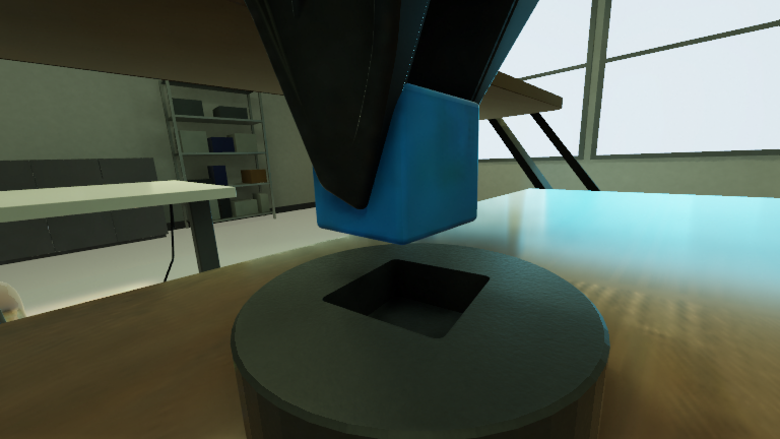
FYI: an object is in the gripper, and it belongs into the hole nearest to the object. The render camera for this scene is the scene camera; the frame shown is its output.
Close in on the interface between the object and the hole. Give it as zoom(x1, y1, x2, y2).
zoom(160, 0, 540, 380)
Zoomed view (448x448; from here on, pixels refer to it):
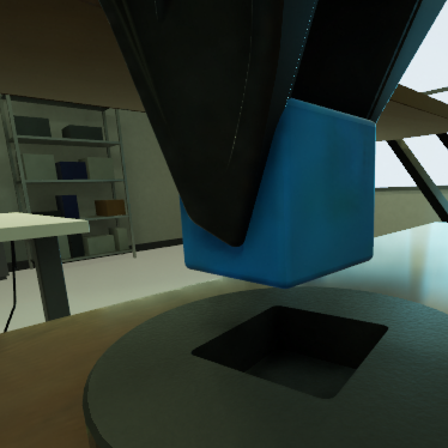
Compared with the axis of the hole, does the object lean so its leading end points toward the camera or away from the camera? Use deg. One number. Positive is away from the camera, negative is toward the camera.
-1
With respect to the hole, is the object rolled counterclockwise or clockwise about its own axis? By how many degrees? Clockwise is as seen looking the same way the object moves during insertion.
Clockwise, 9 degrees
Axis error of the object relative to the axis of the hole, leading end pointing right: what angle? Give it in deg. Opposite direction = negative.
0
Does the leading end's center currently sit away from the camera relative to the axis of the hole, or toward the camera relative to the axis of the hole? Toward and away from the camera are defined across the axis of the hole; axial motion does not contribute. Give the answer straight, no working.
Toward
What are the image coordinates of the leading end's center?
(280, 264)
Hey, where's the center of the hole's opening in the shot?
(295, 338)
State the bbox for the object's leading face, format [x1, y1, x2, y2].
[181, 249, 376, 292]
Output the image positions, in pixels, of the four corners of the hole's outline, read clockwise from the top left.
(186, 353), (275, 304), (390, 326), (330, 402)
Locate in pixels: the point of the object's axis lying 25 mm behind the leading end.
(276, 141)
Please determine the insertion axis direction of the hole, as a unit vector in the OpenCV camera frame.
[0.04, 0.98, 0.20]
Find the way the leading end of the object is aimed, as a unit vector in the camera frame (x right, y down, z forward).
[0.03, 0.98, 0.19]
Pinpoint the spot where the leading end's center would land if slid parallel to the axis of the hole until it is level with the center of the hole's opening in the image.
(283, 342)
